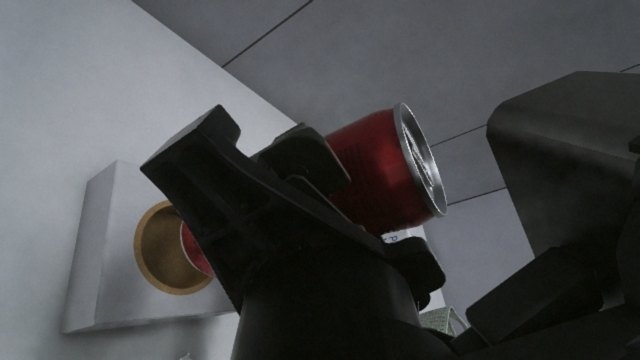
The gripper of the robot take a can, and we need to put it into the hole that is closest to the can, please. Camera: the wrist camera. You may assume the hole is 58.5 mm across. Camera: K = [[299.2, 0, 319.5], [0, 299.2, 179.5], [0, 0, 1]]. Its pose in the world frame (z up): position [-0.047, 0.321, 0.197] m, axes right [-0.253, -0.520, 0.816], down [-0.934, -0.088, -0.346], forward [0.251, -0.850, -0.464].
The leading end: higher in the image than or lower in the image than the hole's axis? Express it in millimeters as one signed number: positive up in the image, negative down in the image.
-2.8

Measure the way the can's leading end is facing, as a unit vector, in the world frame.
[0.01, 0.00, -1.00]

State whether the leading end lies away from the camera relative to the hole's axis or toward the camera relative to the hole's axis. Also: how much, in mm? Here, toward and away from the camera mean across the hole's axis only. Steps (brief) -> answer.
Leading end at x=212, y=237, hole at x=184, y=244
Gap along the axis ≈ 22.2 mm
Pushed straight in, it lands at x=192, y=245
Its miss has a component of 7.7 px away from the camera
Scale that way ≈ 1.27 px/mm
Offset = 7.7 / 1.27 = 6.1 mm
Answer: Away, 6.1 mm

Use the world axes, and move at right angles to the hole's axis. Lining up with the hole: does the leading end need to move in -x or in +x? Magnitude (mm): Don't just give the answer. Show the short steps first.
Move down in the image ≈ -2.8 mm, along [-0.97, -0.24, 0.00]
Move away from the camera ≈ -6.1 mm, along [0.24, -0.97, 0.00]
x: -2.8 × -0.97 + -6.1 × 0.24 = 1.3 mm
Answer: +x, 1.3 mm

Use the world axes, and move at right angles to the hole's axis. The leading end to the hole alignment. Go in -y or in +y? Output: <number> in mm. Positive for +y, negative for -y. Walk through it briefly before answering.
Move down in the image ≈ -2.8 mm, along [-0.97, -0.24, 0.00]
Move away from the camera ≈ -6.1 mm, along [0.24, -0.97, 0.00]
y: -2.8 × -0.24 + -6.1 × -0.97 = 6.6 mm
Answer: 6.6

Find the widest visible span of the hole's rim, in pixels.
85 px

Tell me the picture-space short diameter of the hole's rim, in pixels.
77 px

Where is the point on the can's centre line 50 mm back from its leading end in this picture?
x=267, y=217

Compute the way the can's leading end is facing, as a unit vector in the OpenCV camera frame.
[-0.82, 0.33, 0.46]

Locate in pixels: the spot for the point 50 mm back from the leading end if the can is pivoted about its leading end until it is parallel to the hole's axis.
x=266, y=216
